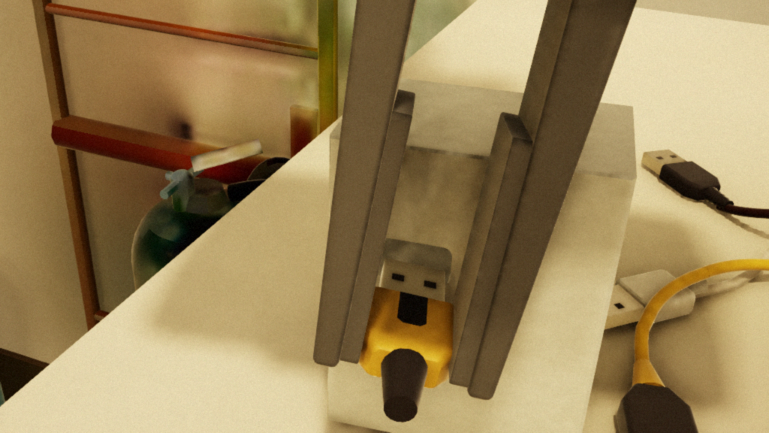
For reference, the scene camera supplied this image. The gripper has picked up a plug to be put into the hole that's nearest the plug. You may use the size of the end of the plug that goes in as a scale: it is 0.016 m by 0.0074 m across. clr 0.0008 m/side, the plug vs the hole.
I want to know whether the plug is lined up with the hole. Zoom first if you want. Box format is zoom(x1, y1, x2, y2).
zoom(300, 143, 590, 433)
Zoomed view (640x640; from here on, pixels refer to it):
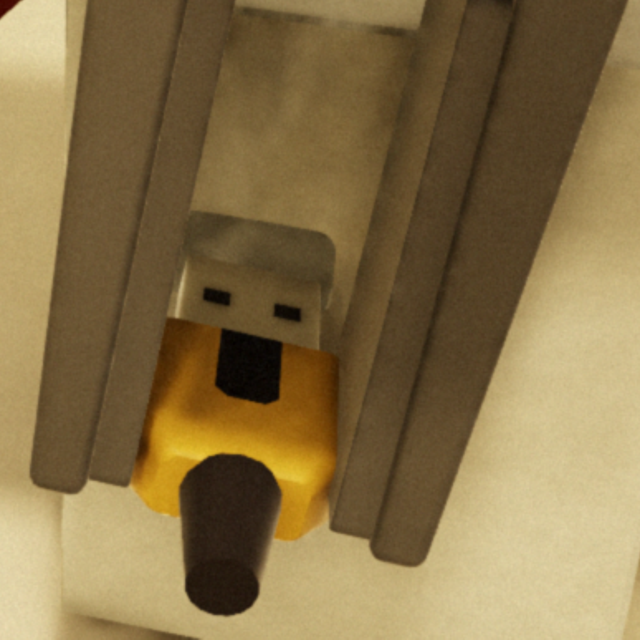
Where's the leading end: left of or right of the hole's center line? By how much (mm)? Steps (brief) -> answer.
Leading end at (249,287), hole at (236,260)
Gap along the axis ≈ 2.9 mm
Pushed straight in, it lands at (256,270)
Its miss has a component of 22.3 px right
Scale that way ≈ 11.21 px/mm
Offset = 22.3 / 11.21 = 2.0 mm
So: Right, 2.0 mm
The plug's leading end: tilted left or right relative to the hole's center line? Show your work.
Leading end at (249,287)
30 mm back along its center line: (229,504)
If it were straight, that would be at (164,503)
The difference has a component of 60.1 px right
At about 13.63 px/mm, that's 60.1 / 13.63 = 4.4 mm
Its rear end leans asin(4.4 / 30) = 8° that way, so its leading end points left
So: Left
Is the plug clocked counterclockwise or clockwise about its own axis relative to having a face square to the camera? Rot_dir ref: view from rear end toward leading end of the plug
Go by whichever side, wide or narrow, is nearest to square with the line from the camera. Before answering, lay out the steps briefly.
Across its leading end, its midline runs from (183,272) to (315,303)
Square to the camera, that would run from (181,281) to (317,294)
So it's rolled about 9° clockwise
So: Clockwise
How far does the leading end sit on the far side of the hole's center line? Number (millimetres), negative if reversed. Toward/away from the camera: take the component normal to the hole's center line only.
+0.2
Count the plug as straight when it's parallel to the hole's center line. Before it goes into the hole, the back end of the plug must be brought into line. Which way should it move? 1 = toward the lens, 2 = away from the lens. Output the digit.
2
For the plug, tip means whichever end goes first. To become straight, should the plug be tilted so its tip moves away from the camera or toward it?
It should be tilted so its tip moves toward the camera.
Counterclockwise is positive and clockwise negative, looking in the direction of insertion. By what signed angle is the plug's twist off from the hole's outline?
-10°
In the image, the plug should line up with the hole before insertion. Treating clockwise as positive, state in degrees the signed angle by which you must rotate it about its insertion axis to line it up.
-10°
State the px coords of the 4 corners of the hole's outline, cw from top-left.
(142,201), (337,233), (329,318), (140,286)
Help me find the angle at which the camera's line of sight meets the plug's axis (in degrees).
32 degrees
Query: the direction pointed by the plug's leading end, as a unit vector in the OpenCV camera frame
[0.08, -0.47, 0.88]
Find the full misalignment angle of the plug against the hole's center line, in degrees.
9 degrees
